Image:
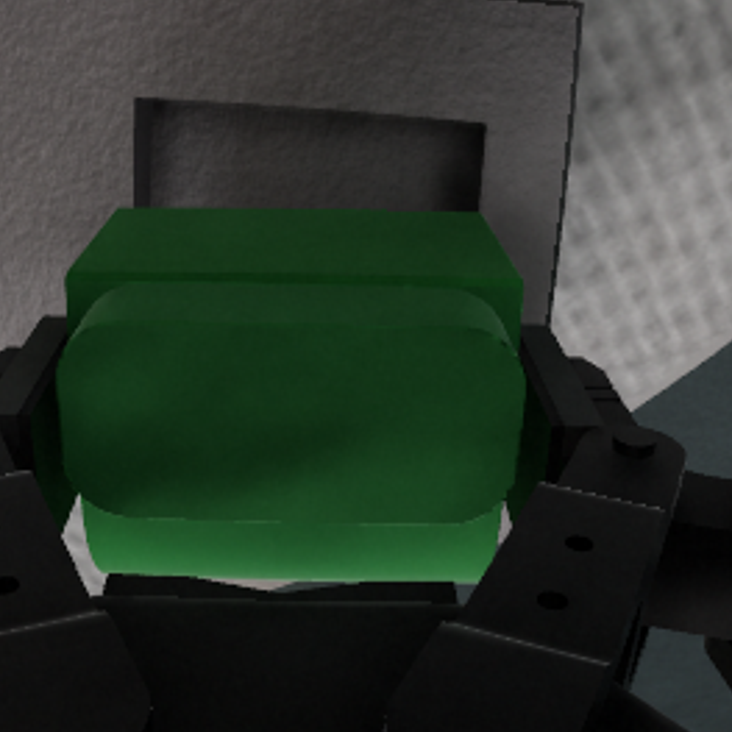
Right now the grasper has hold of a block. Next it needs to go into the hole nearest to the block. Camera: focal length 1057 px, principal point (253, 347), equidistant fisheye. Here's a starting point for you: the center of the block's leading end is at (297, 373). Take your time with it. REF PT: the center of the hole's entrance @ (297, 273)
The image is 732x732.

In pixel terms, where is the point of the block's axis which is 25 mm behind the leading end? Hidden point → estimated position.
(293, 435)

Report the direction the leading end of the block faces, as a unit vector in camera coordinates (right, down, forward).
[0.06, -0.35, 0.93]

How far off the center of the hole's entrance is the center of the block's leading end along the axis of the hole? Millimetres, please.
11.7 mm

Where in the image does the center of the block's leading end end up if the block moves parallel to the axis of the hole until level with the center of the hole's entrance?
(309, 350)

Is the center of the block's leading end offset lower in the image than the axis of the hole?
Yes

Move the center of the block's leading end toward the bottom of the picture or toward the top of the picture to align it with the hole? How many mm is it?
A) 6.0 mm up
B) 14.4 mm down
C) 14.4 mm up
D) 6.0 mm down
C

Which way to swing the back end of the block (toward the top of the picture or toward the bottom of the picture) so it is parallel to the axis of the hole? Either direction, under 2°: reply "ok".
ok

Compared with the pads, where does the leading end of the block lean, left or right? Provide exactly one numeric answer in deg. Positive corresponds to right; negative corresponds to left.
0

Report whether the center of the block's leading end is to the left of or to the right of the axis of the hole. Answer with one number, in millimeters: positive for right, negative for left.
2.6

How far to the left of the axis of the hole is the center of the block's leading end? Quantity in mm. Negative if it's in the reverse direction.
-2.6

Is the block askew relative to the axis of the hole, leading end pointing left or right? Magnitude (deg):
10° left

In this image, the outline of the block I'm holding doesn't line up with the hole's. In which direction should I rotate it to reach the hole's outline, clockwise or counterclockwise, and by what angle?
Clockwise, 2°.

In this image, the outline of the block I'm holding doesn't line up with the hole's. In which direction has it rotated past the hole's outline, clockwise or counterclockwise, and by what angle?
Counterclockwise, 2°.

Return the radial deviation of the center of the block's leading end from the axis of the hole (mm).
14.7
